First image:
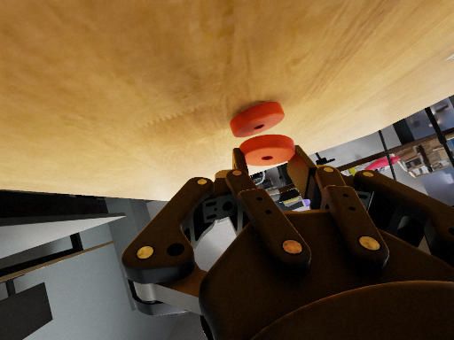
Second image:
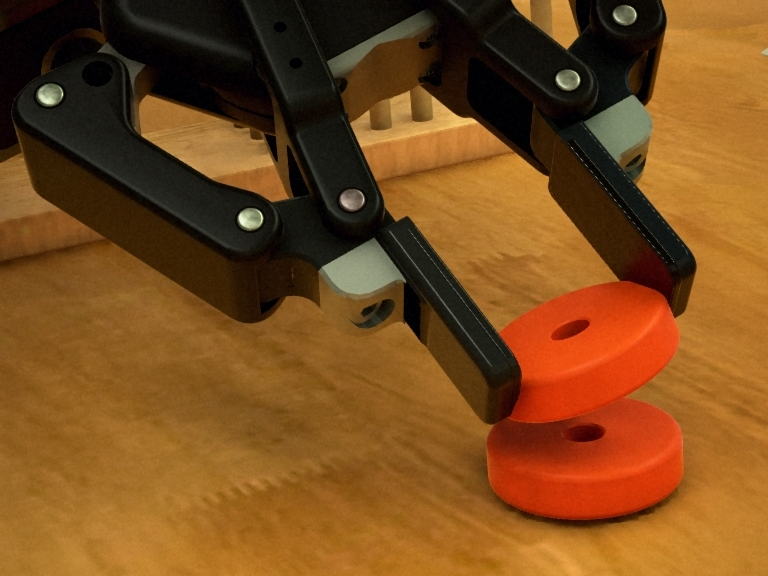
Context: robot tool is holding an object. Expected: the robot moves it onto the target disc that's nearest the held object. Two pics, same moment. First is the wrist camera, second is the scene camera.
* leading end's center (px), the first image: (265, 145)
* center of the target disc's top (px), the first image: (259, 127)
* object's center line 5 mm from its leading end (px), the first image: (266, 151)
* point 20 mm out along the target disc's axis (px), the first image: (269, 153)
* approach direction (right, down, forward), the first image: [-0.33, -0.94, 0.13]
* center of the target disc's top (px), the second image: (583, 432)
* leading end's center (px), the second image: (587, 371)
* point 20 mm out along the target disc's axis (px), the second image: (579, 336)
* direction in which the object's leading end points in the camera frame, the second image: [0.39, 0.86, 0.32]
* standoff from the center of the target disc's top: 13.2 mm
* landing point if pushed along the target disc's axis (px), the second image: (590, 435)
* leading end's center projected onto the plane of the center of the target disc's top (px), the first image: (259, 127)
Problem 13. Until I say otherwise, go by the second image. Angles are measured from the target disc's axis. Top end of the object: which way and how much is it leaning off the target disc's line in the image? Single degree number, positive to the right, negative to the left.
-18°
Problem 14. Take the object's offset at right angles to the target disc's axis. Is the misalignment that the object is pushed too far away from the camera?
No
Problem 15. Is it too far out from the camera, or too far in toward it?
Too far in toward the camera, 1.4 mm.
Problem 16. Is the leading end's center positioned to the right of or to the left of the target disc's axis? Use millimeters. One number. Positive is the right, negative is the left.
1.3
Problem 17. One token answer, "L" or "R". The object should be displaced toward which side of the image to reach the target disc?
L
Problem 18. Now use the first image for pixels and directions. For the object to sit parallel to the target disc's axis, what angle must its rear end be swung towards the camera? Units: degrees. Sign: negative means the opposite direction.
-13
